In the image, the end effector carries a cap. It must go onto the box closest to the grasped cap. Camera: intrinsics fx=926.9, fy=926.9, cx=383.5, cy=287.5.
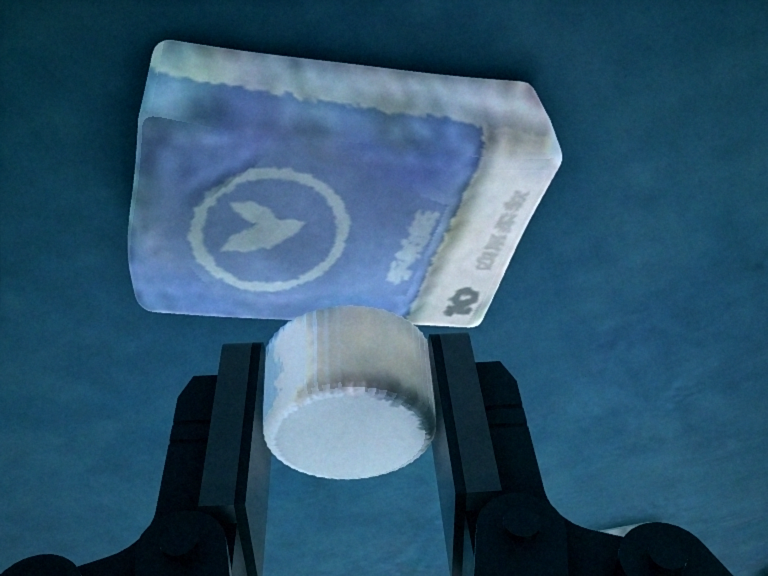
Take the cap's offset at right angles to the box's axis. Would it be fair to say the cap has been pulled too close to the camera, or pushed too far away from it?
pushed
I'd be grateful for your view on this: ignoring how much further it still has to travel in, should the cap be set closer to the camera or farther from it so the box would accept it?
closer
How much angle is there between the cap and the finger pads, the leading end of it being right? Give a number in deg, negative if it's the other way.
0
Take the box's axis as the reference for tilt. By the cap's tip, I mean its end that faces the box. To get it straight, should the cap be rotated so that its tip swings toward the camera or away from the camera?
Toward the camera
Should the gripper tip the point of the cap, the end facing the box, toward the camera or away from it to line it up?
Toward the camera
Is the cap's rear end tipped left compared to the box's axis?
Yes
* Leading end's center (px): [347, 358]
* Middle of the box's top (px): [334, 243]
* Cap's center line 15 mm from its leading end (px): [350, 428]
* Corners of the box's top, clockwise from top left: [135, 119], [565, 163], [477, 333], [127, 315]
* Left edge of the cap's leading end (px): [264, 363]
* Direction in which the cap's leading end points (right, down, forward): [-0.05, -0.74, 0.67]
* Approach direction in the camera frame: [-0.11, -0.78, 0.62]
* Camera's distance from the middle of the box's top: 17.7 cm
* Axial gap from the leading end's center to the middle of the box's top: 23.3 mm
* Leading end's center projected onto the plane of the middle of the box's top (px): [337, 260]
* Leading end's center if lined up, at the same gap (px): [344, 342]
